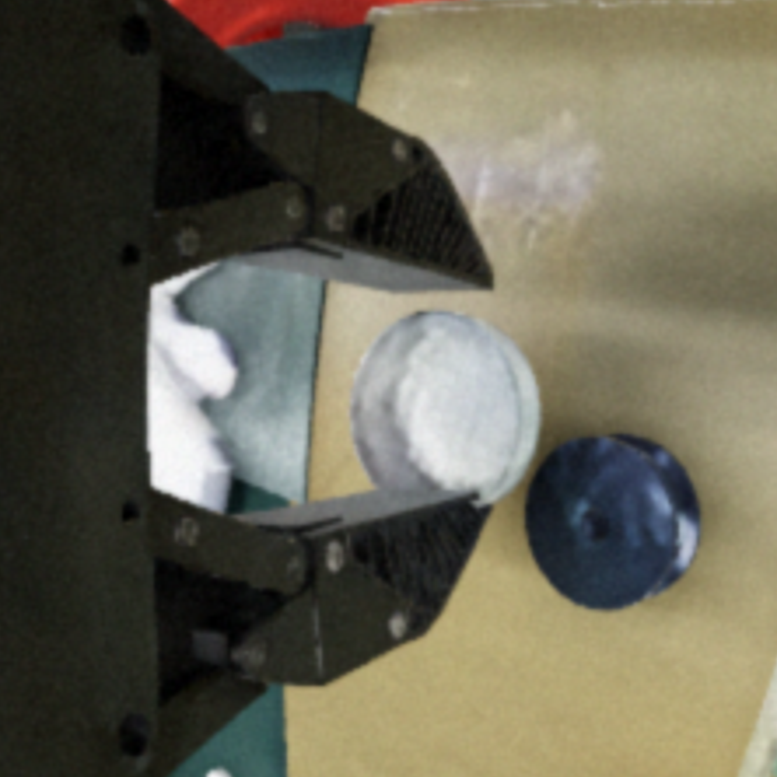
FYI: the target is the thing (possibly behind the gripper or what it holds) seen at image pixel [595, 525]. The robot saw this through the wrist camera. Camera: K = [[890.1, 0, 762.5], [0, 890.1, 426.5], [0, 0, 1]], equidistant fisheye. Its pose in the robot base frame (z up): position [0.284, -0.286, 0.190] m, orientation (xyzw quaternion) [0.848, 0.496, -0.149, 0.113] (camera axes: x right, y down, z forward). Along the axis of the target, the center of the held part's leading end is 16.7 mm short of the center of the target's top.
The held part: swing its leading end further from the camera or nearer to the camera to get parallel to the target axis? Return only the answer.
Nearer

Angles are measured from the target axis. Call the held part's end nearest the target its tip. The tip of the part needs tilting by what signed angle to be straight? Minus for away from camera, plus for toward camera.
+10°

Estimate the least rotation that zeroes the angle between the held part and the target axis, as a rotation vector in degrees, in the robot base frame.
[9, -5, 0]

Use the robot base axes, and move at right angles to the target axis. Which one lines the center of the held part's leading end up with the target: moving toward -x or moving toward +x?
+x

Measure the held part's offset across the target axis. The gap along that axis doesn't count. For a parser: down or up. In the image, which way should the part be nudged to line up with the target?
down

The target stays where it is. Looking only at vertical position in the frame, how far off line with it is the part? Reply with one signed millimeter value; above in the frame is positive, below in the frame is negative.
+29.8 mm

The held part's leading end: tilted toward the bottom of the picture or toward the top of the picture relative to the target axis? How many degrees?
2° up

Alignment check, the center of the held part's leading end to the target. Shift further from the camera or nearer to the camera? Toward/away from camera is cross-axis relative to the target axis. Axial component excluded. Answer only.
Nearer

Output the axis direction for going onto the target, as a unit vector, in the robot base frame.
[0.00, 0.00, -1.00]

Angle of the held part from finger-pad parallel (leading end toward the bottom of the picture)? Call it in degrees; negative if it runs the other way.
-1

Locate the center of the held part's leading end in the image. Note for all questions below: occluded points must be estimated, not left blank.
[450, 414]

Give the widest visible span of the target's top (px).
176

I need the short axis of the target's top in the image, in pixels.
145

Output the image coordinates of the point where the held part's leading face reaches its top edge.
[437, 314]

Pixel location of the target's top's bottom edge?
[609, 612]

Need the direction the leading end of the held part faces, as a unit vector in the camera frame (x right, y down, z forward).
[0.20, -0.05, 0.98]

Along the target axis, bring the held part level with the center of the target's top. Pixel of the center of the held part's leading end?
[495, 411]
